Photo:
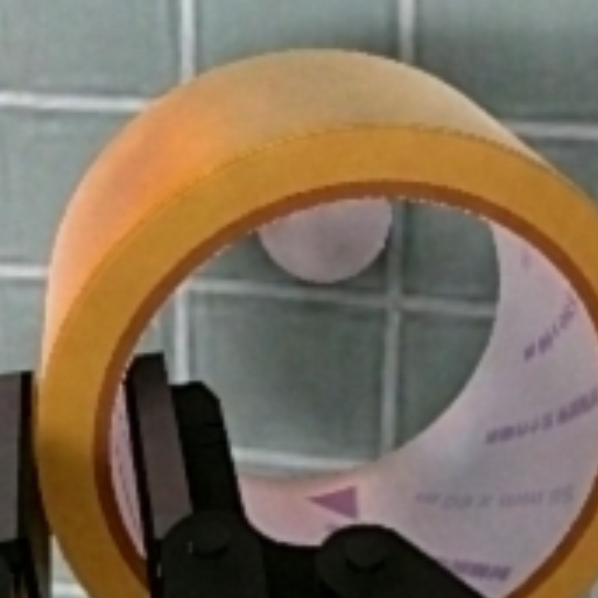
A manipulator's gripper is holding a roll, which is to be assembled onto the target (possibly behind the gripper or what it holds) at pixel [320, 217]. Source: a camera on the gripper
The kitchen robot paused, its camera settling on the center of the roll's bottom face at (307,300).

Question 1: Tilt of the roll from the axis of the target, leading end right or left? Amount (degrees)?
19 degrees left
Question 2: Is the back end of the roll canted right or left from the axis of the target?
Right
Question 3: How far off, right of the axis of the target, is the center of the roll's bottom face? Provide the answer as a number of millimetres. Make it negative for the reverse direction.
+3
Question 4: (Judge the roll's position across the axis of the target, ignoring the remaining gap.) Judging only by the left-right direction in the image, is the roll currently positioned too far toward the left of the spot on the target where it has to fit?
No
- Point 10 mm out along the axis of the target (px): (311,225)
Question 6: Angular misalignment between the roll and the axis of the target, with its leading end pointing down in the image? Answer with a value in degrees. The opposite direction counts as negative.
-8
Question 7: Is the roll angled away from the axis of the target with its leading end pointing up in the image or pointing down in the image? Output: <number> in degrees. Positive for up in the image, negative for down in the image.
+8
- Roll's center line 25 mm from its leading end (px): (331,356)
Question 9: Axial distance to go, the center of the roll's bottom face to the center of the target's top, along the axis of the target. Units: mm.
Unclear when looking along the axis: probably 11 to 39 mm. A look from the side would settle it.
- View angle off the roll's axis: 24 degrees
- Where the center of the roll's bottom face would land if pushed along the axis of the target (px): (335,262)
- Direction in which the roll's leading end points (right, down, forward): [-0.16, -0.31, 0.94]
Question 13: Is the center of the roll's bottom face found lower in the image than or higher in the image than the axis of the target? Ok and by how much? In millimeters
10 mm lower
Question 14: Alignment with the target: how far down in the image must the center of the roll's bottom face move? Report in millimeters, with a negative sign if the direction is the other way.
-10
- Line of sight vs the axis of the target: 14 degrees
